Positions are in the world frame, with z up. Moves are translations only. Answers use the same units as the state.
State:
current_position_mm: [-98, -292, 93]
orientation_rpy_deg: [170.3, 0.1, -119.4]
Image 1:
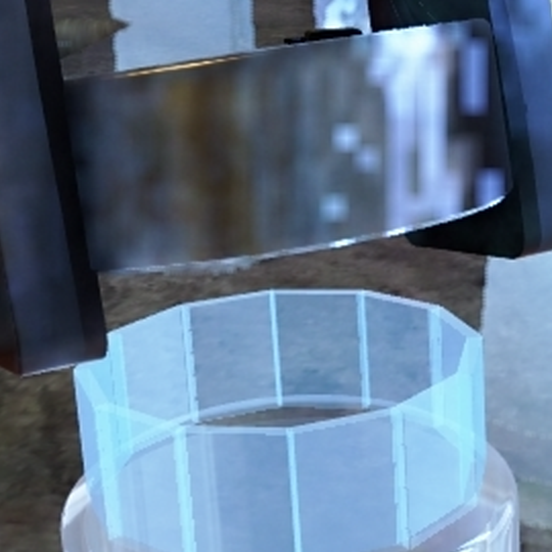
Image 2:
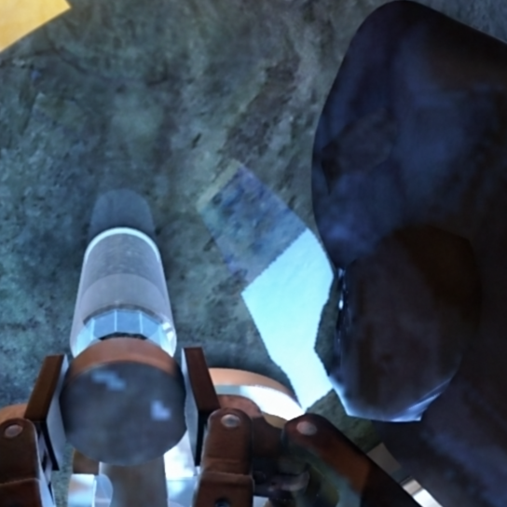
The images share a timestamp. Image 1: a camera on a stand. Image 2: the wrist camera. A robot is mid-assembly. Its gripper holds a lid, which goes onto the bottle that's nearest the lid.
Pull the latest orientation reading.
[170.3, 0.1, -119.4]
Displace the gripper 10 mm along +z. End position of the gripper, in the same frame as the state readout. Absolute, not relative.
[-98, -292, 103]
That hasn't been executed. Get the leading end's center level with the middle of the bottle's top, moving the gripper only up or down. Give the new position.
[-98, -292, 81]
